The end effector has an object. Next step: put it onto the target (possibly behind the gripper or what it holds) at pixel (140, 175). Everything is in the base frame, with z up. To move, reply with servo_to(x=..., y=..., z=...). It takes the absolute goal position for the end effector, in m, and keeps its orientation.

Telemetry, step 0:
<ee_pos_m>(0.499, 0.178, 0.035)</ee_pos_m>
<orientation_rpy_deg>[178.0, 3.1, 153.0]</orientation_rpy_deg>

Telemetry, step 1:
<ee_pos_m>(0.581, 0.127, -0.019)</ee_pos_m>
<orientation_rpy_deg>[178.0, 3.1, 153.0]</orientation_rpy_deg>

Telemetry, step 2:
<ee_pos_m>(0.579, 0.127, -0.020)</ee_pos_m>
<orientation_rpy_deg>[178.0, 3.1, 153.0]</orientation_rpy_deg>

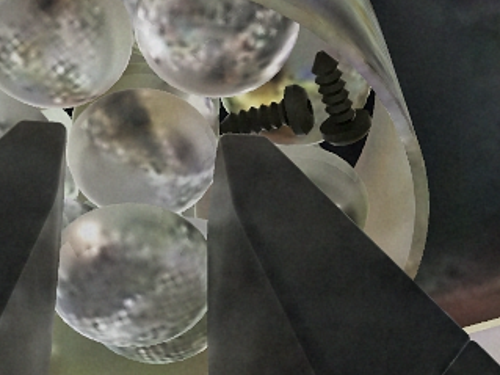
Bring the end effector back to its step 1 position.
servo_to(x=0.581, y=0.127, z=-0.019)

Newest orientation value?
[178.0, 3.1, 153.0]

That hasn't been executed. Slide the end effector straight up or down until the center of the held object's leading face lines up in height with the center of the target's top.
servo_to(x=0.579, y=0.127, z=-0.034)

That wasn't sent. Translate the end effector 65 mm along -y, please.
servo_to(x=0.579, y=0.062, z=-0.020)
